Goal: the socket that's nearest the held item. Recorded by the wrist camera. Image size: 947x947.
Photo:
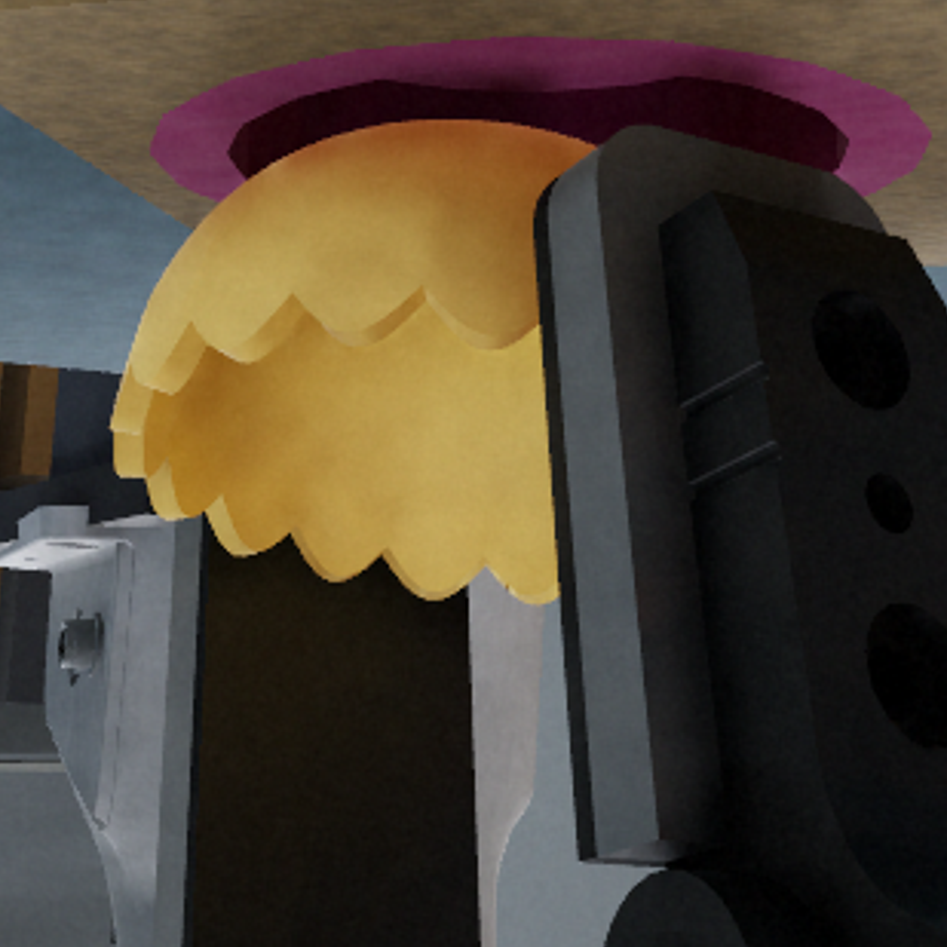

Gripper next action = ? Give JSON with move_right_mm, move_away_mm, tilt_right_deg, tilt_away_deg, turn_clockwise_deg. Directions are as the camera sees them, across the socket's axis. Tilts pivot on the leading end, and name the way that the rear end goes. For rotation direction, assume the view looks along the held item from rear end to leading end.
{"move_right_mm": 4.6, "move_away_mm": 0.3, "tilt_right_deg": 3, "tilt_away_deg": 15, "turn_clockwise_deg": 0}
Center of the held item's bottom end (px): [473, 209]
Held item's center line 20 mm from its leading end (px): [456, 479]
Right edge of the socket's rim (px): [846, 159]
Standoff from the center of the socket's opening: 0.0037 m
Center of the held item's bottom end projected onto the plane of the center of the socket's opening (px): [473, 160]
